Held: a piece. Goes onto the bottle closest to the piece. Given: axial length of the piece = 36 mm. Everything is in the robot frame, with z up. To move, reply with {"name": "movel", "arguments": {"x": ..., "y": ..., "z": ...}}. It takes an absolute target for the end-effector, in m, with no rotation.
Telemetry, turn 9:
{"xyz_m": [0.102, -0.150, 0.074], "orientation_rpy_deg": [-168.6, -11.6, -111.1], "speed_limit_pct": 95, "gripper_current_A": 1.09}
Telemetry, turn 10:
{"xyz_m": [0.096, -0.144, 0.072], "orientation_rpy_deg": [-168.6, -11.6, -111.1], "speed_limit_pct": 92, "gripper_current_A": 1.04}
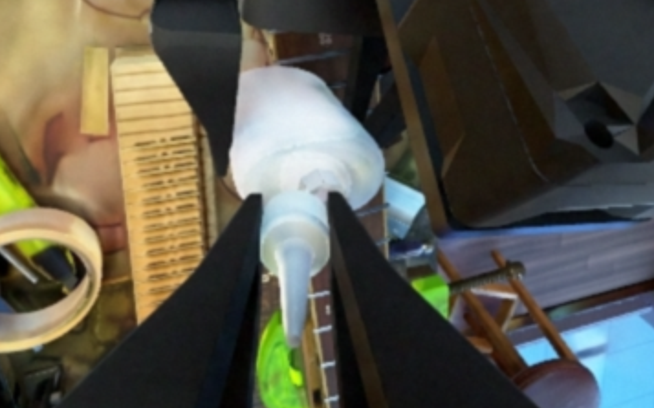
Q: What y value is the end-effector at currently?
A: -0.144 m
